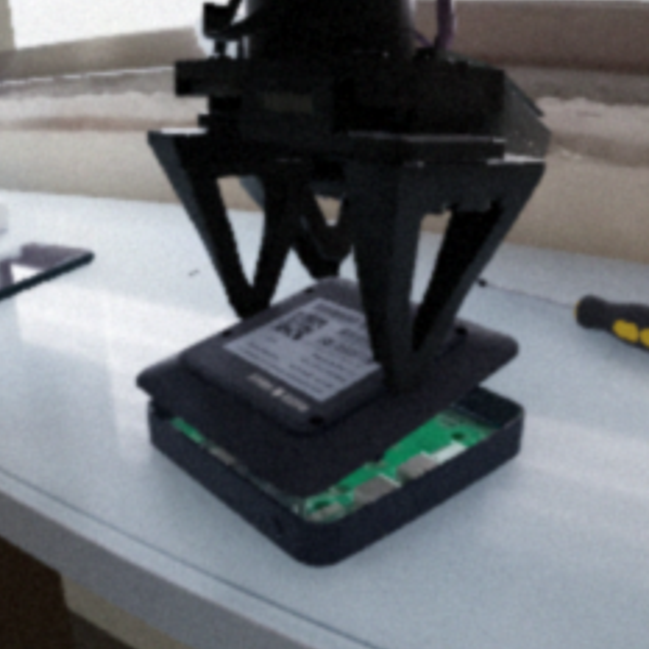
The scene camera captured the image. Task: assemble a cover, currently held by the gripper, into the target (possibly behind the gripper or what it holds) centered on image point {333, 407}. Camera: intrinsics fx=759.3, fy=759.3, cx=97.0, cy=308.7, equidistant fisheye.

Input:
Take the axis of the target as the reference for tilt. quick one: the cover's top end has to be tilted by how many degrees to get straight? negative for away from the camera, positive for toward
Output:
-5.9°
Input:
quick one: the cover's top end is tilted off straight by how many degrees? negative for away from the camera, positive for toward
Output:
+5.9°
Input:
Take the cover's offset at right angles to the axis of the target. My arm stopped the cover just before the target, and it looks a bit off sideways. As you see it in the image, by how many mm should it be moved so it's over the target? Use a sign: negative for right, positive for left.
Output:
-4 mm
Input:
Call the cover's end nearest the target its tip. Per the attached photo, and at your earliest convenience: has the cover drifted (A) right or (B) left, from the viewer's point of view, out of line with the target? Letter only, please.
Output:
B
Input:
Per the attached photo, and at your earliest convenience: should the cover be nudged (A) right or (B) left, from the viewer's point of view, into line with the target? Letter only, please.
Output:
A
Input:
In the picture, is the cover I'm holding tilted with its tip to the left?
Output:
No
